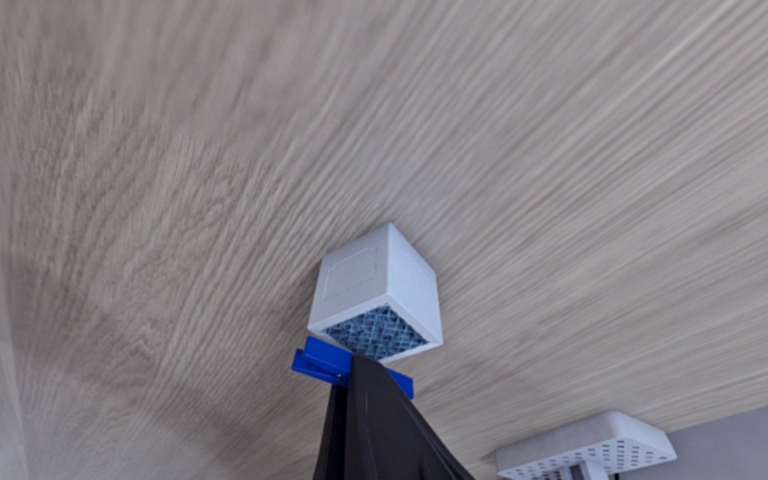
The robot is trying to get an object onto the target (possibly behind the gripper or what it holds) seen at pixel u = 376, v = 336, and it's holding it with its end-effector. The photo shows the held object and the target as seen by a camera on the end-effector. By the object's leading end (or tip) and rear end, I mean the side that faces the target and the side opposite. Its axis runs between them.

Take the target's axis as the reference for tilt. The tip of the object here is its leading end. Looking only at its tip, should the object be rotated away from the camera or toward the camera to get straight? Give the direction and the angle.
Toward the camera, 4.5°

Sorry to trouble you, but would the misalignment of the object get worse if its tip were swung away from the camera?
Yes

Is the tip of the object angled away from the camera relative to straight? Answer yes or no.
yes

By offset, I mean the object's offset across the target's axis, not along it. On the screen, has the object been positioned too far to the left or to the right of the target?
It has been positioned too far to the left.

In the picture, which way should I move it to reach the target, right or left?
right

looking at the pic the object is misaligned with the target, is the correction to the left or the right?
to the right
